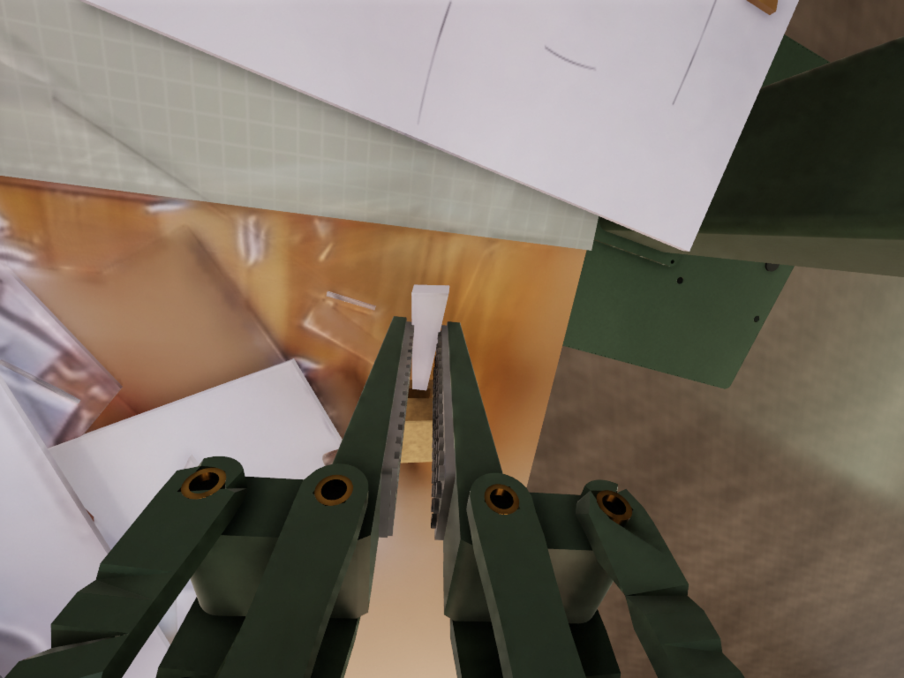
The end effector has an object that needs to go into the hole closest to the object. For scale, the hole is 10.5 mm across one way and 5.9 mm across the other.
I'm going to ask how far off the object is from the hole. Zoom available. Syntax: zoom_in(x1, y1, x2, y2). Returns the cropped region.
zoom_in(350, 320, 450, 420)
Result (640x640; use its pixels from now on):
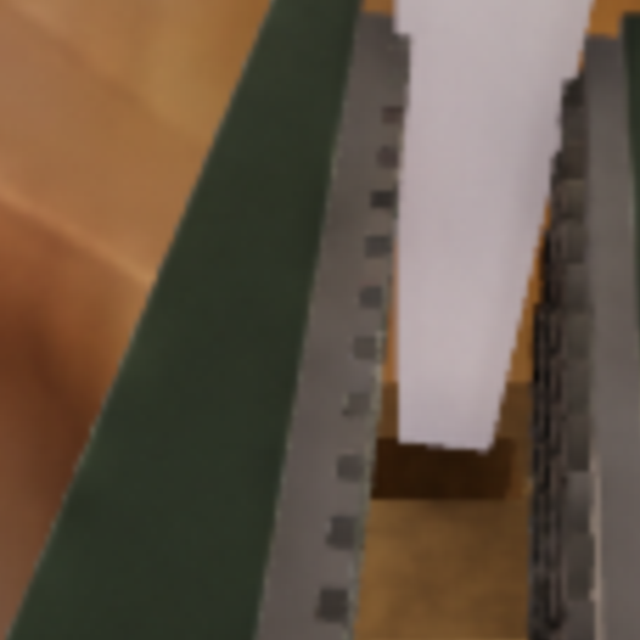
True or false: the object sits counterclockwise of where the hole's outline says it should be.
False.
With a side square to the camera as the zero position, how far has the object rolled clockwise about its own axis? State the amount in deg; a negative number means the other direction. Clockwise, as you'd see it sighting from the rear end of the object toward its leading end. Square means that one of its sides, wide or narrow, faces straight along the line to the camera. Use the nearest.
4.3
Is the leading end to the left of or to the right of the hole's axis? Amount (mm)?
0 mm
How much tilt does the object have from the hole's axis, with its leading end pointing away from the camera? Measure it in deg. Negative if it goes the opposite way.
10.6
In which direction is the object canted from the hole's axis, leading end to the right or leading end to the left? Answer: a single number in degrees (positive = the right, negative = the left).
0.5
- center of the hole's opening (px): (444, 469)
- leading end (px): (448, 425)
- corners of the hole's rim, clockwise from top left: (366, 438), (515, 438), (522, 500), (369, 501)
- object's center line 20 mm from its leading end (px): (465, 241)
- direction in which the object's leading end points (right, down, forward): [-0.12, 0.66, 0.74]
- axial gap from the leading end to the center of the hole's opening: 5 mm
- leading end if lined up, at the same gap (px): (449, 421)
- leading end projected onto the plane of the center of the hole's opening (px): (442, 472)
